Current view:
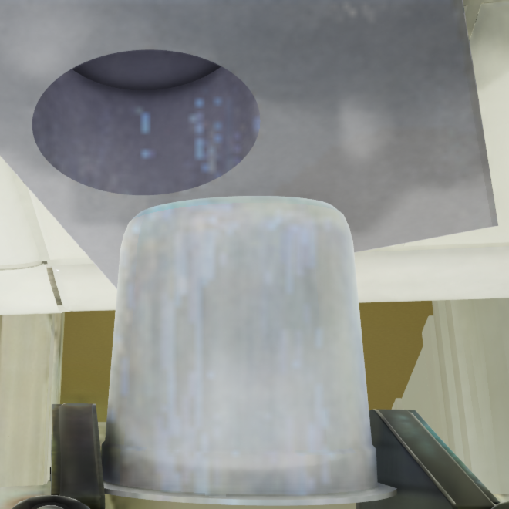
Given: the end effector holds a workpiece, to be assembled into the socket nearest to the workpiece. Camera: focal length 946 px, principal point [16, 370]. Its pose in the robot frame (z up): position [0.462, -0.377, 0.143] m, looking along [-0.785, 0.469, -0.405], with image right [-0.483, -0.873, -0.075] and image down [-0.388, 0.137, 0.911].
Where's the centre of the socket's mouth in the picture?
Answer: [144, 130]

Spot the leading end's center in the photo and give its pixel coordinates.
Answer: [233, 214]

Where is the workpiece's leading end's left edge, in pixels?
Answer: [127, 217]

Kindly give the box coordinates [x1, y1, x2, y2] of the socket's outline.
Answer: [32, 49, 260, 195]

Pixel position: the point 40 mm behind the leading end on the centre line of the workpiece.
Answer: [233, 451]

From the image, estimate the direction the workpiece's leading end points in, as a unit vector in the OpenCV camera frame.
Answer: [0.00, -1.00, 0.01]

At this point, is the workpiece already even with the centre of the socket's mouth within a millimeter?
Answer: no

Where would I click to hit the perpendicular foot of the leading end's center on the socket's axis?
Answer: [141, 245]

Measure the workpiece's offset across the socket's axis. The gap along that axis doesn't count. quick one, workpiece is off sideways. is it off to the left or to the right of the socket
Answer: to the right

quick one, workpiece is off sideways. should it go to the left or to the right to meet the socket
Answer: to the left

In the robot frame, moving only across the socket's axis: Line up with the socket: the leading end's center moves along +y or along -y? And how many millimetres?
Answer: +y, 17.9 mm

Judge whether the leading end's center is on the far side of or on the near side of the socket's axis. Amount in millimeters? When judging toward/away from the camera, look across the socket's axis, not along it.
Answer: near side, 9.1 mm

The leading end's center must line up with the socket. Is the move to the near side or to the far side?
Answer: far side

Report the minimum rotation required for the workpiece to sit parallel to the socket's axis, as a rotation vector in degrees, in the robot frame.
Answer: [8, 22, 0]

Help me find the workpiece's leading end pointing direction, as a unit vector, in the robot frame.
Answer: [0.38, -0.13, -0.92]

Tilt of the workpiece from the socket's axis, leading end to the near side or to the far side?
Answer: near side

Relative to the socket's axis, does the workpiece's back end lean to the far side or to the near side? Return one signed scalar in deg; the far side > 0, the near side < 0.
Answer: +24
